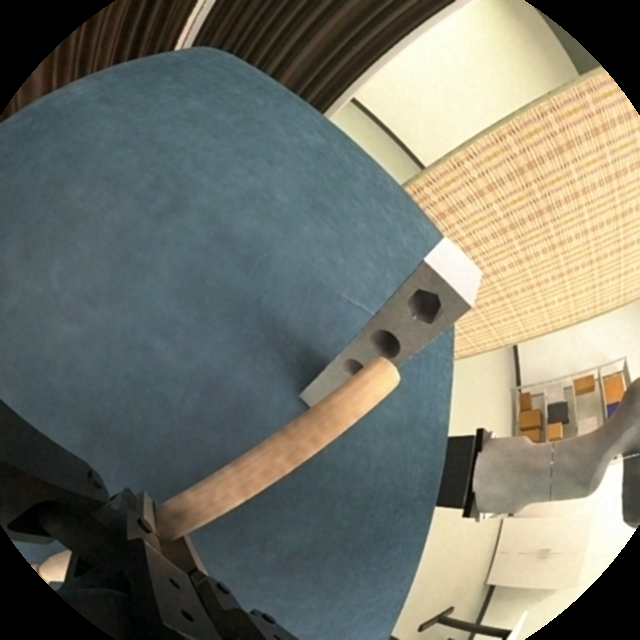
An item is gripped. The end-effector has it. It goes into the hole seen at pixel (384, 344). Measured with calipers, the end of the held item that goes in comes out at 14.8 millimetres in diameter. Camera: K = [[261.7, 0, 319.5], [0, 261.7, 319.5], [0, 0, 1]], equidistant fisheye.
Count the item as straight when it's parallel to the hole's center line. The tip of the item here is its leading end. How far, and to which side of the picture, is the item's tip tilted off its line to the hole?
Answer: 12° to the right

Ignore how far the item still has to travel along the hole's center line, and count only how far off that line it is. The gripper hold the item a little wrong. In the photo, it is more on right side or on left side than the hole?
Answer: Right side

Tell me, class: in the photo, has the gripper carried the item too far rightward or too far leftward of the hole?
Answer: It has carried it too far rightward.

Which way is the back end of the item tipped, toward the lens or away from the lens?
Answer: Away from the lens

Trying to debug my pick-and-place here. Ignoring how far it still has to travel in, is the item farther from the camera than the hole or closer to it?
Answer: Closer
